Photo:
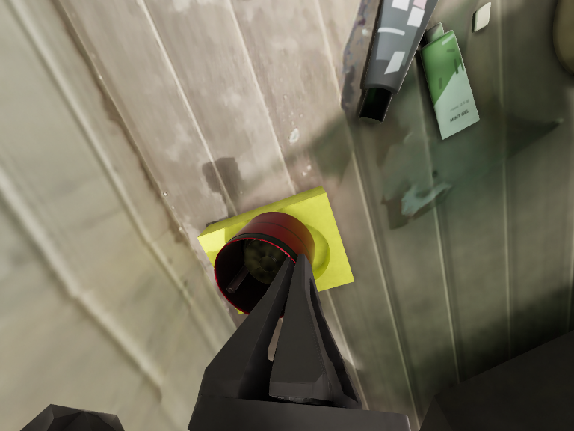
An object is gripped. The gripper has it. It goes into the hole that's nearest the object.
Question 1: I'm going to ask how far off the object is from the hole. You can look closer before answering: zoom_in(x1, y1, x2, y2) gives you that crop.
zoom_in(160, 150, 360, 350)
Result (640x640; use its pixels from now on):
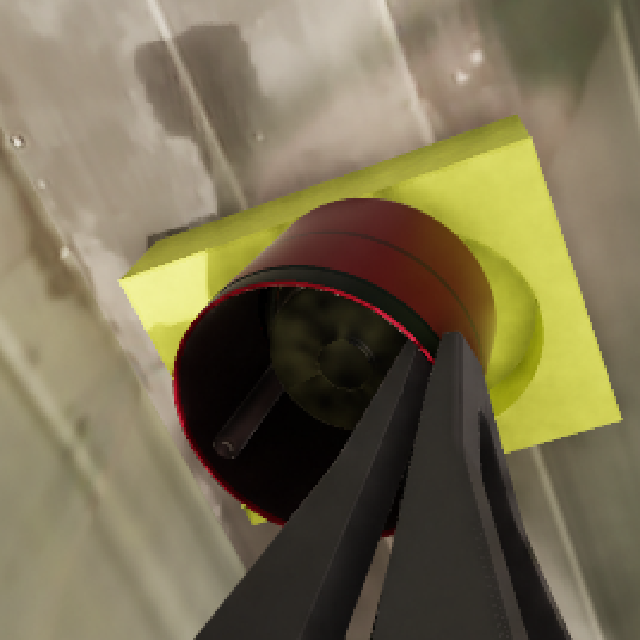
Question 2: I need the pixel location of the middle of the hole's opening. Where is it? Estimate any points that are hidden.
(427, 339)
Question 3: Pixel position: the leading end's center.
(378, 308)
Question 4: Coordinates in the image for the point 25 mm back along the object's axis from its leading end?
(349, 356)
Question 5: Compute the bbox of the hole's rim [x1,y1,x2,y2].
[313, 232, 543, 435]
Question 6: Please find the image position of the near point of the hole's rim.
(436, 231)
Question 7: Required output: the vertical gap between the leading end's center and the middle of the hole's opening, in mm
9.4
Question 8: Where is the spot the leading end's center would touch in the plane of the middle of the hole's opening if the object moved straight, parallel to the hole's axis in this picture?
(380, 293)
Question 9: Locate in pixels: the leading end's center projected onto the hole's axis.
(427, 356)
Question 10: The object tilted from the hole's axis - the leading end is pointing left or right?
right
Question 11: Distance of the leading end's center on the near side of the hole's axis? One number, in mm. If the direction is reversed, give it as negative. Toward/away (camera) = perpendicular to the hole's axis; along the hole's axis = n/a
14.0
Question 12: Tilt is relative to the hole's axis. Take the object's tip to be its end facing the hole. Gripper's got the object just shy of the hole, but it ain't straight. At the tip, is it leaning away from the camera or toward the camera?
Toward
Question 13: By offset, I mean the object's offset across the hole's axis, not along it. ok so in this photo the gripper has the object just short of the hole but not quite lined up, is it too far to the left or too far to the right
too far to the left
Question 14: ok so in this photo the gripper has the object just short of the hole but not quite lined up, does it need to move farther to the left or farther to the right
farther to the right
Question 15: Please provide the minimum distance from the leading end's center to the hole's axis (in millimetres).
20.3
